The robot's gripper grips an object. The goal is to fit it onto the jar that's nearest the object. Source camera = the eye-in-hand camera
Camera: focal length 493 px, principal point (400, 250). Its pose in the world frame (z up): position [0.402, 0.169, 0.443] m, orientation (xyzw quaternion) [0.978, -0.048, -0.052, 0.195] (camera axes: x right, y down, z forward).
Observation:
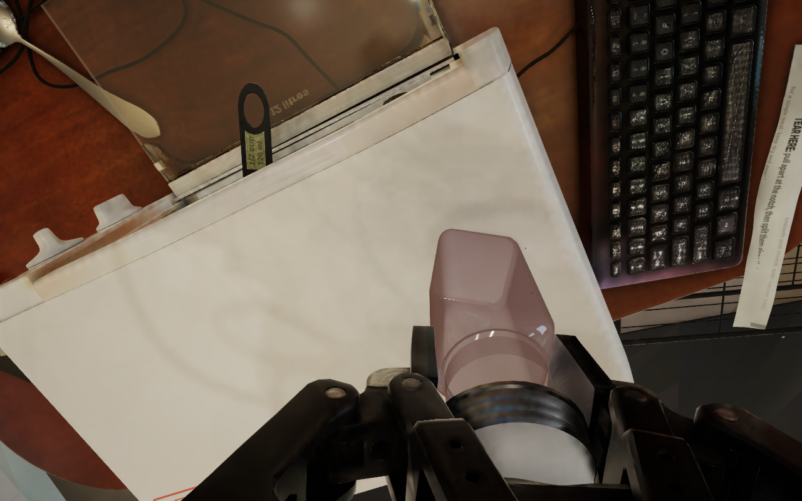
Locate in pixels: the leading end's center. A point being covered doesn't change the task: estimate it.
(505, 437)
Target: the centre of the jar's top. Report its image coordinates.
(501, 400)
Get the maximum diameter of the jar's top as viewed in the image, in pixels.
111
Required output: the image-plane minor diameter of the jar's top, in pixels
88
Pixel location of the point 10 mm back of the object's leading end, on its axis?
(510, 469)
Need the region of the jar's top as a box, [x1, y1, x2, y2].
[446, 354, 556, 443]
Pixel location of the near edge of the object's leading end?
(496, 380)
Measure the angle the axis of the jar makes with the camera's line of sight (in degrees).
40
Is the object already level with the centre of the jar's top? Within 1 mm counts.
No
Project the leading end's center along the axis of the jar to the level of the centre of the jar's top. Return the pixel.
(496, 376)
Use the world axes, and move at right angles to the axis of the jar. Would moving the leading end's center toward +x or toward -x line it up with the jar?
+x
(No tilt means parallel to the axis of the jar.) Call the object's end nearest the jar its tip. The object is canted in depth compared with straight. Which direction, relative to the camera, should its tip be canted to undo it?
Away from the camera
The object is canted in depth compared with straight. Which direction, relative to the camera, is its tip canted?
Toward the camera
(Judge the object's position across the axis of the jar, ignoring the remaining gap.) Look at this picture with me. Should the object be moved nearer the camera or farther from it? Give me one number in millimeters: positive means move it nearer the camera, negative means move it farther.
-10.2 mm
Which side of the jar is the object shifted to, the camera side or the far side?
The camera side, 10.2 mm.
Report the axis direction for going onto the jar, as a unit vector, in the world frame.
[0.00, 0.00, -1.00]
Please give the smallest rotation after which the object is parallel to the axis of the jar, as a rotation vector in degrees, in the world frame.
[-8, 0, 0]
